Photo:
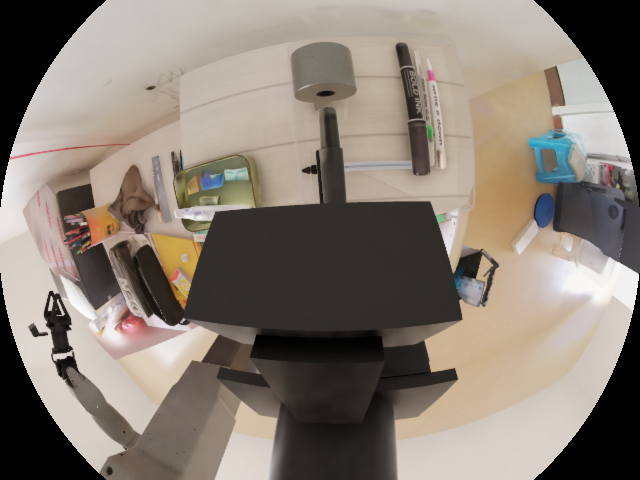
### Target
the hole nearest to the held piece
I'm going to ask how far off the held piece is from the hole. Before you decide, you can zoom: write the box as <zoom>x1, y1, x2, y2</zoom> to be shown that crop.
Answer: <zoom>270, 60, 390, 180</zoom>
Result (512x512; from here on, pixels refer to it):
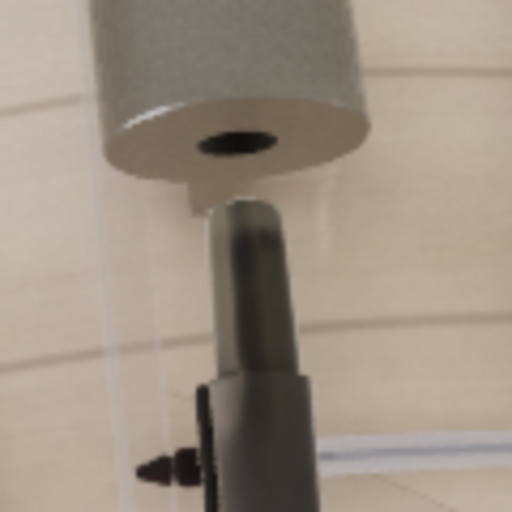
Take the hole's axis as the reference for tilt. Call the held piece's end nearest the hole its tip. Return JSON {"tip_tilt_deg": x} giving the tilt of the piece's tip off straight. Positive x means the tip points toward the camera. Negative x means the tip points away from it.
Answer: {"tip_tilt_deg": -6.3}
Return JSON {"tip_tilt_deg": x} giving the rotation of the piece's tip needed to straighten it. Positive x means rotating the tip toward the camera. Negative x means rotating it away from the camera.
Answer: {"tip_tilt_deg": 6.3}
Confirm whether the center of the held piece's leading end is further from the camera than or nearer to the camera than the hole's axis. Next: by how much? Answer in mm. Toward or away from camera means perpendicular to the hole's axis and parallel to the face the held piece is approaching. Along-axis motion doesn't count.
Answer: Can't tell exactly from this view: probably between 13.0 mm nearer and 2.0 mm nearer. A closer look or another angle would help.
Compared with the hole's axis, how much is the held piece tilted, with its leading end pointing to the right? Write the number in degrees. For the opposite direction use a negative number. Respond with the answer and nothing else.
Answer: 0.8
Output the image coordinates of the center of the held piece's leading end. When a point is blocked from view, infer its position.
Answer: [242, 206]
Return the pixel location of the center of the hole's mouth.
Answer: [237, 144]
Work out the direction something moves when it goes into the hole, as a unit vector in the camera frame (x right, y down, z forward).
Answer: [-0.10, -0.94, -0.31]
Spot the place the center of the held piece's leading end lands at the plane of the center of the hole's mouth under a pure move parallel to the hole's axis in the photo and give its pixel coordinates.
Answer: [233, 131]
